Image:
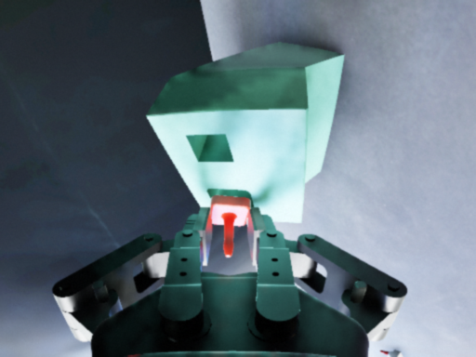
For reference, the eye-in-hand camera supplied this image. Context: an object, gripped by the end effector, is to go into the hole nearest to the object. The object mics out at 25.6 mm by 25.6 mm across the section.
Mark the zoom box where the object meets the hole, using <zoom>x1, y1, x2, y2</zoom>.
<zoom>150, 160, 270, 280</zoom>
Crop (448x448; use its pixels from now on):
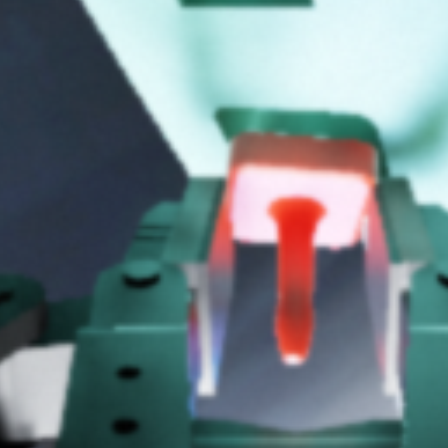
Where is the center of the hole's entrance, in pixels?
(305, 153)
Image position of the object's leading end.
(297, 174)
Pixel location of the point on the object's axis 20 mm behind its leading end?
(295, 272)
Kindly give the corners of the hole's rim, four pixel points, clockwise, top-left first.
(206, 105), (373, 113), (395, 196), (250, 186)
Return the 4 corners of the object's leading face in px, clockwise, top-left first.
(231, 125), (380, 138), (355, 216), (222, 205)
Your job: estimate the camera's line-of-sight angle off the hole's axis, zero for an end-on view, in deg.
62
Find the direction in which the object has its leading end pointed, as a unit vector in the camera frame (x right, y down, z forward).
[0.00, -0.75, 0.66]
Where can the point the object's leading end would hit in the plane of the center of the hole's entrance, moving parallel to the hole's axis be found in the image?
(301, 153)
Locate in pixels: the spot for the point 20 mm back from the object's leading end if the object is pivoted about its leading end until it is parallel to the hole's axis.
(275, 276)
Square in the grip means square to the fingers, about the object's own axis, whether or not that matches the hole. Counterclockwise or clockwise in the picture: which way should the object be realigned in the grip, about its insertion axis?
counterclockwise
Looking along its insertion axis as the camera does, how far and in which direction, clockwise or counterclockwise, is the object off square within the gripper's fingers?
It's 7° clockwise off square in the fingers.
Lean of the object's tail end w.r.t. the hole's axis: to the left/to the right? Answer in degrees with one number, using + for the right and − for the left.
+9
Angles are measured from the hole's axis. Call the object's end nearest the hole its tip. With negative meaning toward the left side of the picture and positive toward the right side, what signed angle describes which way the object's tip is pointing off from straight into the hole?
-9°
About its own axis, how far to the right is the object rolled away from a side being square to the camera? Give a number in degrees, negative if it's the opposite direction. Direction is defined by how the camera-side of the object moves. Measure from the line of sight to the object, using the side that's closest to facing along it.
+6
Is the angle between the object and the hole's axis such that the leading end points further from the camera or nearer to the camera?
Further
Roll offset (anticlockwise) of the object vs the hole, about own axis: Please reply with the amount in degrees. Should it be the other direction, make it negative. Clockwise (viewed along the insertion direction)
-19
